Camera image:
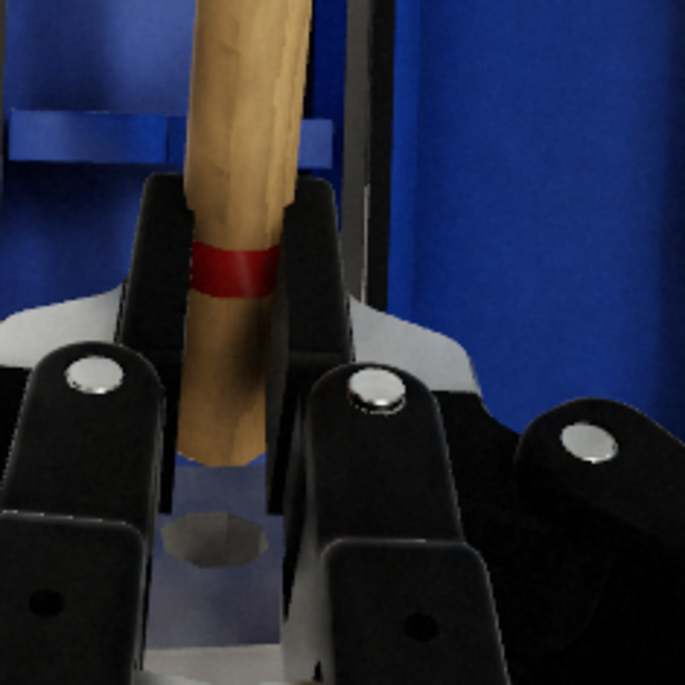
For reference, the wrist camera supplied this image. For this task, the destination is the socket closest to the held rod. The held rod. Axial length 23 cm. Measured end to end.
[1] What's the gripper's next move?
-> Swing the held rod's rear end 4° away from the camera, pivoting on its leading end. Move the held rod 4 mm toward the camera. Then guide it straight in.
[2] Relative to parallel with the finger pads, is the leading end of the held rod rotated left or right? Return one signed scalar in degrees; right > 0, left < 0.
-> 1
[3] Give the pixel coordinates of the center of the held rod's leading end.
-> (219, 444)
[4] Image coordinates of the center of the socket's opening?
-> (214, 538)
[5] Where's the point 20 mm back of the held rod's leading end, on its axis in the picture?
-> (229, 300)
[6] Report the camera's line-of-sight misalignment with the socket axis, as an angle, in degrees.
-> 58
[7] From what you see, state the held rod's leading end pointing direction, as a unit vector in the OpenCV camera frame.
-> [-0.08, 0.96, 0.28]
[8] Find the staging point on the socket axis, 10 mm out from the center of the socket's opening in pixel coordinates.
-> (218, 470)
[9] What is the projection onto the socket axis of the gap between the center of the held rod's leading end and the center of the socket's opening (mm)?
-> 11
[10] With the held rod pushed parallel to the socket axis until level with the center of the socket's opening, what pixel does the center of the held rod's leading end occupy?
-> (214, 521)
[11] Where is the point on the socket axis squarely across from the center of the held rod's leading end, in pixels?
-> (218, 460)
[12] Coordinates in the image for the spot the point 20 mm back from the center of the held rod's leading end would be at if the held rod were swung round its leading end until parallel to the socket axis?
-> (228, 296)
